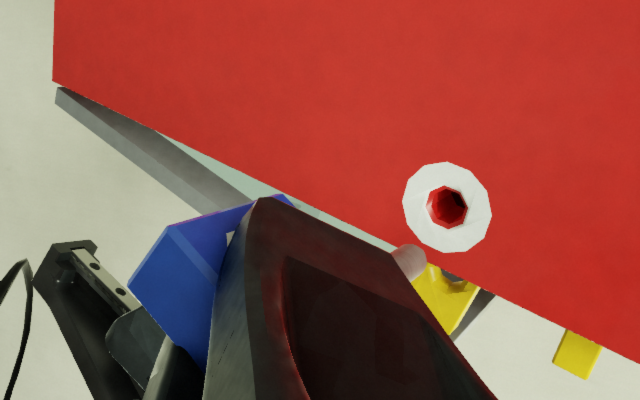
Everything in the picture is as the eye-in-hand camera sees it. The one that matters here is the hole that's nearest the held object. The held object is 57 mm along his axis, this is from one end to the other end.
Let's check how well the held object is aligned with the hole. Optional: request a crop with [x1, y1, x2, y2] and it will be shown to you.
[350, 120, 580, 350]
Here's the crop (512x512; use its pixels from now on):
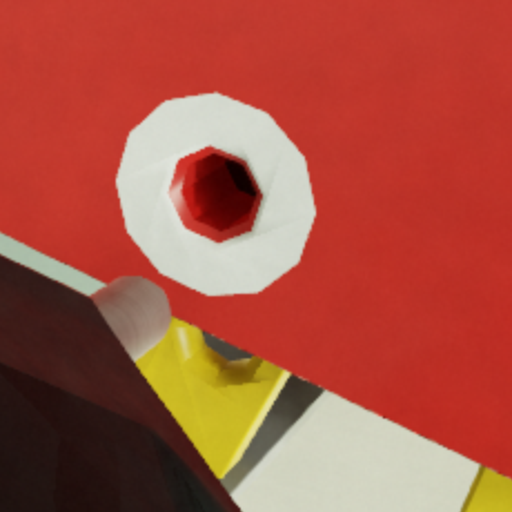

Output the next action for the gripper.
Swing the held object's tail end 6 degrees left and 6 degrees toward the bottom of the picture, pivoting on its leading end. Move the held object 0.0054 m left and 0.0011 m toward the top of the picture. Then slide it straight in.

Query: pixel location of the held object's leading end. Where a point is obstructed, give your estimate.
(155, 297)

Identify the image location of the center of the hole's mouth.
(212, 196)

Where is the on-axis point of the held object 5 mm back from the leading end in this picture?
(134, 312)

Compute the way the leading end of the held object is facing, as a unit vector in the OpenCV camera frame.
[0.46, -0.16, 0.87]

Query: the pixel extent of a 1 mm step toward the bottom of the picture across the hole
9.8

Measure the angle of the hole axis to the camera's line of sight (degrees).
28 degrees

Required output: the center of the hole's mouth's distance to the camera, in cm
14.4 cm

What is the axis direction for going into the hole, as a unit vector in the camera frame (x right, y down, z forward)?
[0.55, -0.25, 0.80]

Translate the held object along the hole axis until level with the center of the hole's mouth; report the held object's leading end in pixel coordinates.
(263, 216)
